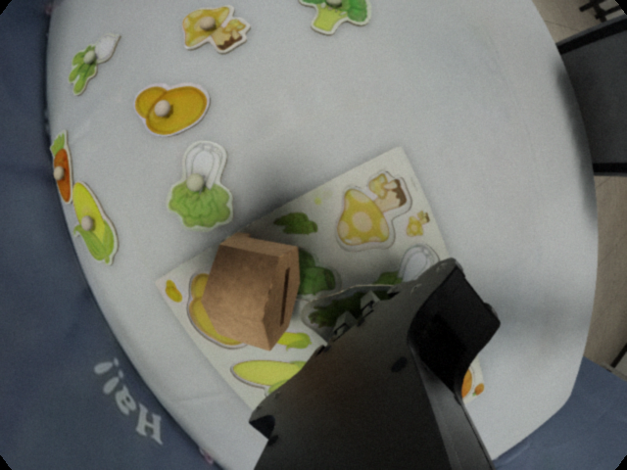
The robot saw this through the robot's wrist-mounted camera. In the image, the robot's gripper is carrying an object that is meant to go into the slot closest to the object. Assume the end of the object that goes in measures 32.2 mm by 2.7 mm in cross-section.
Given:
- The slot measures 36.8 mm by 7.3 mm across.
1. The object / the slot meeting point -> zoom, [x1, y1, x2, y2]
[240, 240, 390, 390]
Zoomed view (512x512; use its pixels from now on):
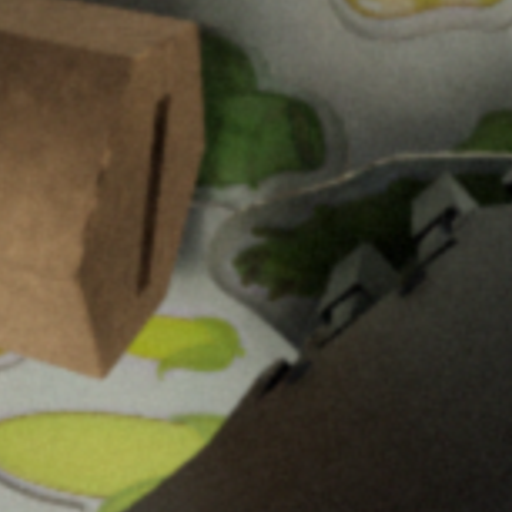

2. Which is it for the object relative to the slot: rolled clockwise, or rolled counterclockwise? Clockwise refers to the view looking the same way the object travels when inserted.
Clockwise

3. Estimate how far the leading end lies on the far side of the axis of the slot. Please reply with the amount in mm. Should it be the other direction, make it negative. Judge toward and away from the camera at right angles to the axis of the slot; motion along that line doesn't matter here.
-0.9

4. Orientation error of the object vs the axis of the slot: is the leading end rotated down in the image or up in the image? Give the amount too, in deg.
Down, 1°
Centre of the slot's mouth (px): (152, 198)
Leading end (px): (208, 249)
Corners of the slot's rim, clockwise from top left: (156, 102), (170, 91), (149, 282), (135, 299)
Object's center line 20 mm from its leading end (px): (325, 273)
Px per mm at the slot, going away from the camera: 1.6
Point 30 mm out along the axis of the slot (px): (323, 236)
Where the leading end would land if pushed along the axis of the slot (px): (142, 234)
